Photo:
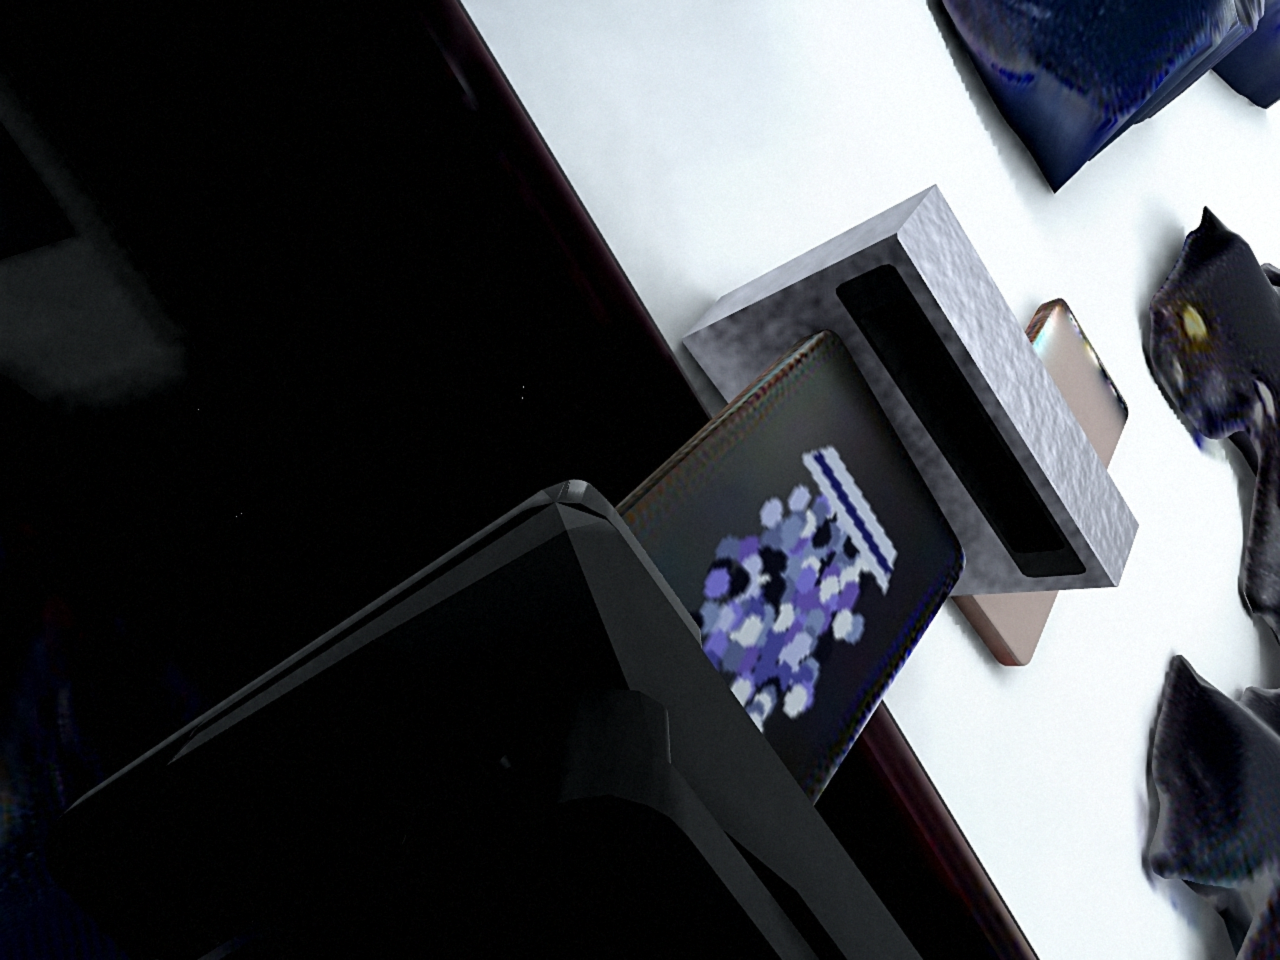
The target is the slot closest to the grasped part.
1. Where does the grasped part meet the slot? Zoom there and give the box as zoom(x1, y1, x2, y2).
zoom(530, 180, 1190, 840)
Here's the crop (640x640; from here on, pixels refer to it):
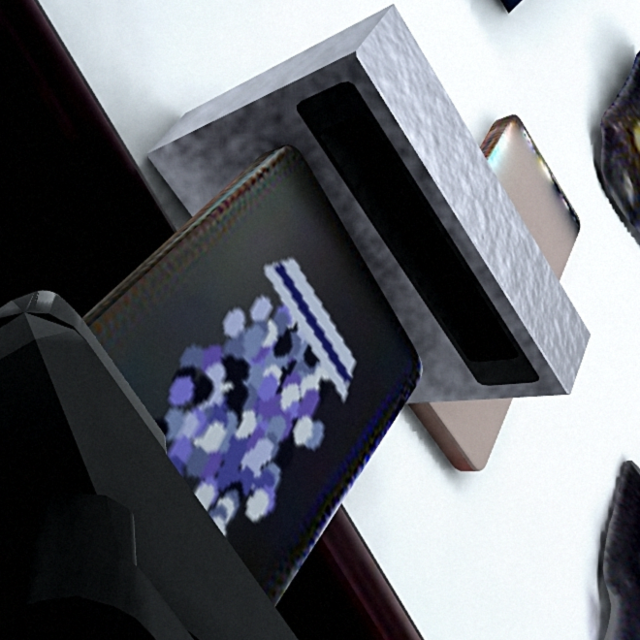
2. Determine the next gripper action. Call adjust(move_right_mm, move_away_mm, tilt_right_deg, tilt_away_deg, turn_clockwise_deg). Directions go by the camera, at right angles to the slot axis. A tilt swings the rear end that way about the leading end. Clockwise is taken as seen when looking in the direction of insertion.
adjust(14.1, -9.2, 5, 4, 1)
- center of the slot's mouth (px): (421, 247)
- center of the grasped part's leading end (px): (351, 260)
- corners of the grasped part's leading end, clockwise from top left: (273, 152), (298, 142), (426, 363), (398, 366)
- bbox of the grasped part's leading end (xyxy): [273, 142, 426, 366]
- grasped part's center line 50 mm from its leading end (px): (257, 372)
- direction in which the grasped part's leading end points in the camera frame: [0.62, -0.56, 0.56]
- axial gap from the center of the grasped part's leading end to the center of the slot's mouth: 6.9 mm
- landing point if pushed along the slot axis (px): (360, 244)
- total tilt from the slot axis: 7 deg
